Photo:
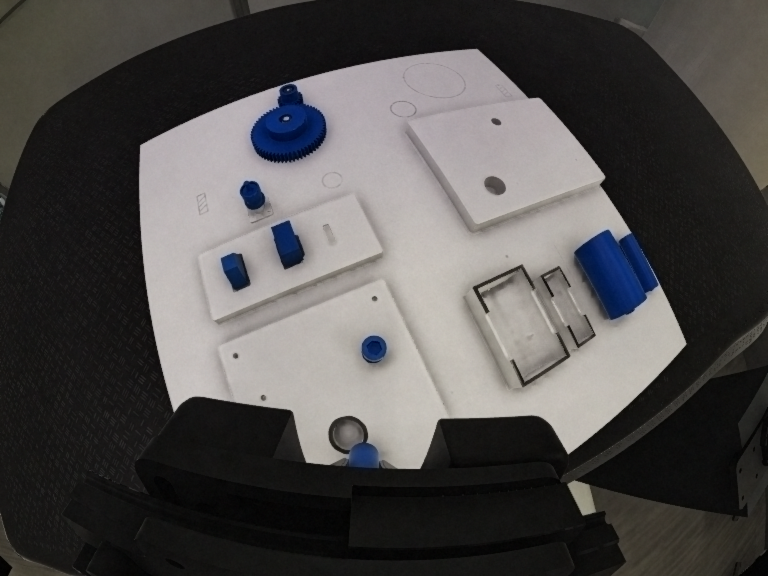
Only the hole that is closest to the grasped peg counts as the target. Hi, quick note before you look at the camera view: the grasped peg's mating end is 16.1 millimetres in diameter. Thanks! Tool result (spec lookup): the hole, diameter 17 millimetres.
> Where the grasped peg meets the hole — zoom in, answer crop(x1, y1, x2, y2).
crop(320, 400, 450, 530)
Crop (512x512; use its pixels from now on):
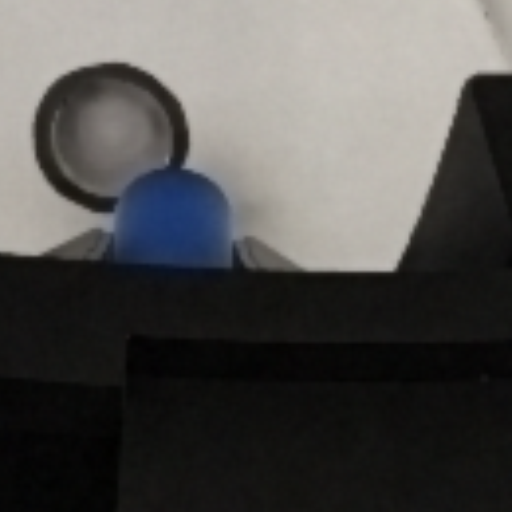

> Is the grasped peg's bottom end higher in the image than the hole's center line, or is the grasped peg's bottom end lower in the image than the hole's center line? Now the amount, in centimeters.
Lower, 1.1 cm

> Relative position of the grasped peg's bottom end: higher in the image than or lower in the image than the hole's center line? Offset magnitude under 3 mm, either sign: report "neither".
Lower

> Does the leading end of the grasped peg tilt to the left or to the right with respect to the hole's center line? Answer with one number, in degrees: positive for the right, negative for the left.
0.9

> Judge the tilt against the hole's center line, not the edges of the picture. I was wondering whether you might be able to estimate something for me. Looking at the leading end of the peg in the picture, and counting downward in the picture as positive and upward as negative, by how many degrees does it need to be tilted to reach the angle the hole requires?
+12.1°

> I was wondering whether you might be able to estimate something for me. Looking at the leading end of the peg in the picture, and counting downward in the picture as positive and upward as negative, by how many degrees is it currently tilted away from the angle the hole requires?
-12.1°

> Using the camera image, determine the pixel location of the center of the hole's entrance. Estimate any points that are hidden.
(111,138)

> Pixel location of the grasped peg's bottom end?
(173,220)

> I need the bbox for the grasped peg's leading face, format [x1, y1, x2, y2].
[114, 166, 232, 271]

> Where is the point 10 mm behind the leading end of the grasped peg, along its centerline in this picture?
(171,247)

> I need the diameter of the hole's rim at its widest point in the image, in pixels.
123 px

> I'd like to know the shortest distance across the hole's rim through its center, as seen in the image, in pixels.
117 px

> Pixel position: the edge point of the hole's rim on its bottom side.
(111,198)

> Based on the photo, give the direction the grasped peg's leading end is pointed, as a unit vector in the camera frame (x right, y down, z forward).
[-0.04, 0.12, 0.99]

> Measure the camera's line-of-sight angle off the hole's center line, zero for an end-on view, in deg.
6.7 deg

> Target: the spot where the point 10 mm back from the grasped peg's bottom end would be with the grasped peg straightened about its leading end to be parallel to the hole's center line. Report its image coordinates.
(173,232)

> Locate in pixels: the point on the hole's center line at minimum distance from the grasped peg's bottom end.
(109,142)

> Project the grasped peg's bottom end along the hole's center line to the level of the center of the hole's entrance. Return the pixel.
(173,214)
